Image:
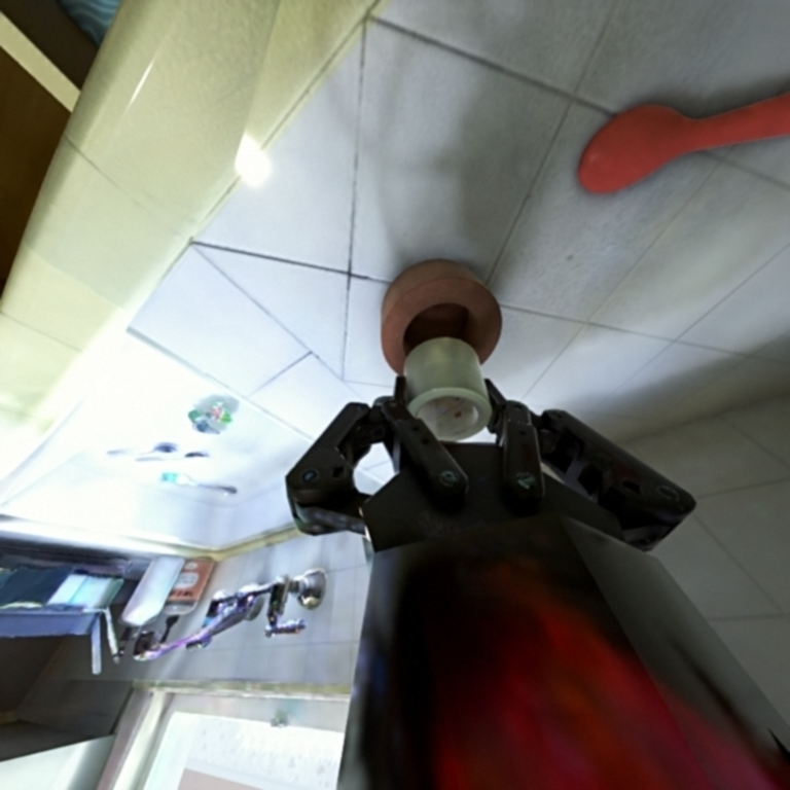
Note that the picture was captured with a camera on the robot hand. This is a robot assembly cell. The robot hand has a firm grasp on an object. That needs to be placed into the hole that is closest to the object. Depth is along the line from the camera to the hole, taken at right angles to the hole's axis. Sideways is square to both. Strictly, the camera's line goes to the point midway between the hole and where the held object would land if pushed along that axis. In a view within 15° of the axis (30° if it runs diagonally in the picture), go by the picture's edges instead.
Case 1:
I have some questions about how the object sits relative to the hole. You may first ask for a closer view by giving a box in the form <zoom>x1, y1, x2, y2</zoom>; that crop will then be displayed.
<zoom>350, 230, 560, 440</zoom>
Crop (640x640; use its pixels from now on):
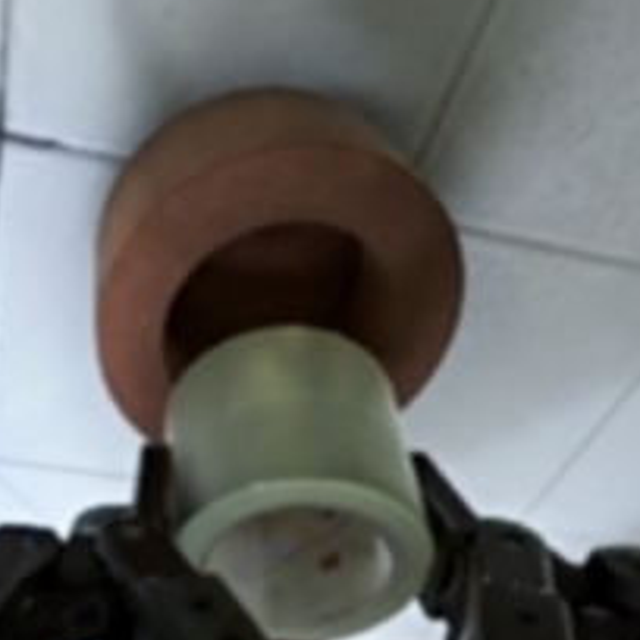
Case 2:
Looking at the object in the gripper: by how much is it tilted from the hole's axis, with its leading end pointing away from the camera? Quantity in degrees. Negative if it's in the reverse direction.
0
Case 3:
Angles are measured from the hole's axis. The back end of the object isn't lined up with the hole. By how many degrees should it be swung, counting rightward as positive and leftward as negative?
+7°
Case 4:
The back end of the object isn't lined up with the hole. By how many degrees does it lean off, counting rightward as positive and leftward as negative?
-7°
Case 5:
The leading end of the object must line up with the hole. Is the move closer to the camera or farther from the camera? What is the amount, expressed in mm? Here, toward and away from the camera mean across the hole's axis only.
17 mm closer
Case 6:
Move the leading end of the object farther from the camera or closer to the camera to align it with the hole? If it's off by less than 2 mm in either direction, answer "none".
Closer
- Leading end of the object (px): (276, 422)
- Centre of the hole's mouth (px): (277, 338)
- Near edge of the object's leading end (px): (244, 332)
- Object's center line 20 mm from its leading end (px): (283, 478)
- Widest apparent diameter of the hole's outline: 244 px
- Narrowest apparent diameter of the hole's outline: 197 px
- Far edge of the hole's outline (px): (304, 422)
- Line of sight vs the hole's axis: 34 degrees
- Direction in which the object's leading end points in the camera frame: [0.05, -0.73, 0.68]
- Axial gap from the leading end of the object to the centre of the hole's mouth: 10 mm
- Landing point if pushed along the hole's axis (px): (269, 399)
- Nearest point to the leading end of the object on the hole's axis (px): (286, 360)
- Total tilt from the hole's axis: 7 degrees
